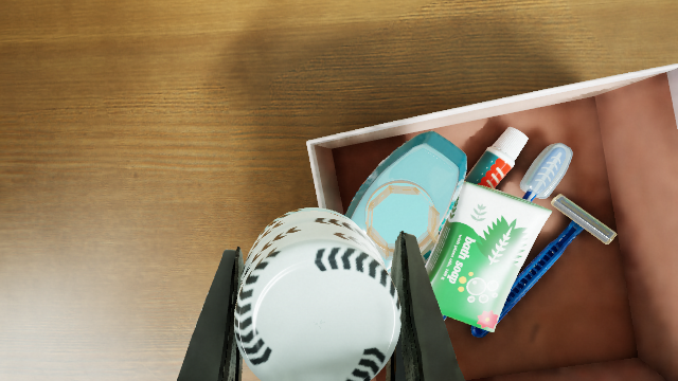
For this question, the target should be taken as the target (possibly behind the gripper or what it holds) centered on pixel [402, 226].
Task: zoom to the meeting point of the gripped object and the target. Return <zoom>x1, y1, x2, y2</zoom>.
<zoom>120, 11, 490, 381</zoom>
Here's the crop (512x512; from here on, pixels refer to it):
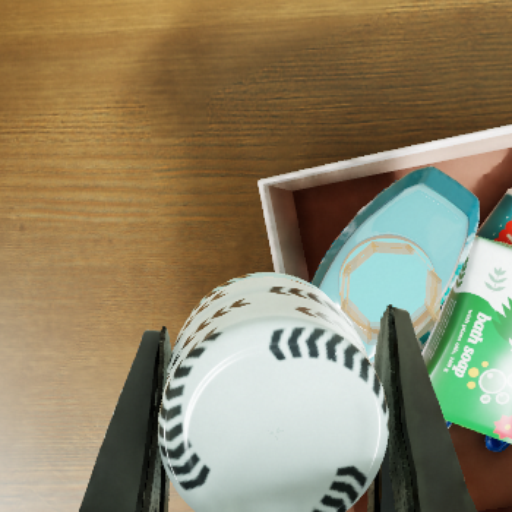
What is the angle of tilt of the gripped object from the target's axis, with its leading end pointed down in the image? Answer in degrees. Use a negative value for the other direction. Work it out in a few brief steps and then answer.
Leading end at x=266, y=357
30 mm back along its center line: x=274, y=422
If it were straight, that would be at x=229, y=410
The difference has a component of 11.8 px down in the image
At about 7.13 px/mm, that's 11.8 / 7.13 = 1.7 mm
Its back end leans asin(1.7 / 30) = 3° that way, so its leading end points up in the image
Answer: -3
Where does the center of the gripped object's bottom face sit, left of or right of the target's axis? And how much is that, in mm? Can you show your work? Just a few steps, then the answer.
Leading end at x=266, y=357, target at x=390, y=297
Gap along the axis ≈ 42.1 mm
Pushed straight on, it lands at x=293, y=317
Its miss has a component of 96.6 px left
Scale that way ≈ 3.98 px/mm
Offset = 96.6 / 3.98 = 24.3 mm
Answer: 24.3 mm left
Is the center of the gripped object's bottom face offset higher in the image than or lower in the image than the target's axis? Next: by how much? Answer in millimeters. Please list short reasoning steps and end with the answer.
Leading end at x=266, y=357, target at x=390, y=297
Gap along the axis ≈ 42.1 mm
Pushed straight on, it lands at x=293, y=317
Its miss has a component of 21.2 px down in the image
Scale that way ≈ 3.94 px/mm
Offset = 21.2 / 3.94 = 5.4 mm
Answer: 5.4 mm lower
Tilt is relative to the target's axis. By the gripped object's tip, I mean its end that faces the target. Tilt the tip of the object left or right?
Right
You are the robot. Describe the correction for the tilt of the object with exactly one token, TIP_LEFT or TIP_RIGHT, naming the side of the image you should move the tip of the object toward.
TIP_RIGHT
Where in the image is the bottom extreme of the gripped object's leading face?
x=266, y=440
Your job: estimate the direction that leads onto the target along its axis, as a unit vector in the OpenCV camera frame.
[0.11, -0.07, 0.99]
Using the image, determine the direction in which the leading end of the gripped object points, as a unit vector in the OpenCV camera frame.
[-0.10, -0.12, 0.99]
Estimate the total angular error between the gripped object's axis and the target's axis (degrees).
12
